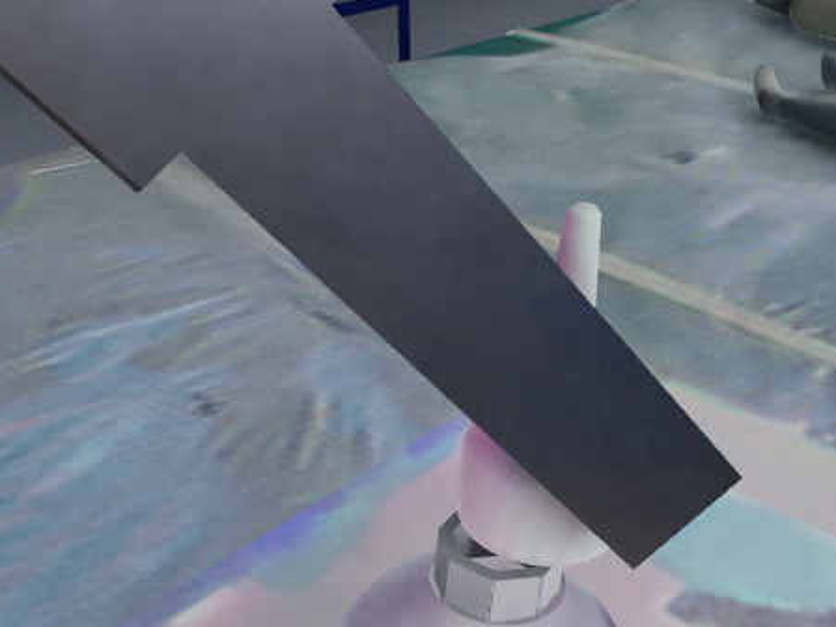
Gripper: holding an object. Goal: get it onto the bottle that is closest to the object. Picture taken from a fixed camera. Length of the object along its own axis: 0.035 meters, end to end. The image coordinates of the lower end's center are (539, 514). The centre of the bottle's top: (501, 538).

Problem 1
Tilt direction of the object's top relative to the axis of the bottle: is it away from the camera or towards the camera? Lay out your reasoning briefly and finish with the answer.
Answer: Lower end at (539, 514)
30 mm back along its center line: (576, 256)
If it were straight, that would be at (582, 238)
The difference has a component of 16.1 px towards the camera
At about 4.89 px/mm, that's 16.1 / 4.89 = 3.3 mm
Its top leans asin(3.3 / 30) = 6° that way, so its lower end points away from the camera
Answer: Towards
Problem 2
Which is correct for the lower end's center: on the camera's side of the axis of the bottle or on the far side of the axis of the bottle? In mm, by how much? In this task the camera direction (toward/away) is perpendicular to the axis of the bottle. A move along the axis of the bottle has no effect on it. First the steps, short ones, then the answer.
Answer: Lower end at (539, 514), bottle at (501, 538)
Gap along the axis ≈ 2.5 mm
Pushed straight on, it lands at (535, 534)
Its miss has a component of 10.3 px away from the camera
Scale that way ≈ 6.25 px/mm
Offset = 10.3 / 6.25 = 1.6 mm
Answer: 1.6 mm to the far side
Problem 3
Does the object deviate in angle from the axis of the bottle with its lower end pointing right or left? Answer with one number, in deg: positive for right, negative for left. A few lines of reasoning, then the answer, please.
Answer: Lower end at (539, 514)
30 mm back along its center line: (576, 256)
If it were straight, that would be at (582, 238)
The difference has a component of 4.0 px left
At about 11.88 px/mm, that's 4.0 / 11.88 = 0.3 mm
Its top leans asin(0.3 / 30) = 1° that way, so its lower end points right
Answer: +1
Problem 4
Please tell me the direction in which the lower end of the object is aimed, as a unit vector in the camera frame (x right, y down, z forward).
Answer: [-0.04, 0.79, 0.62]
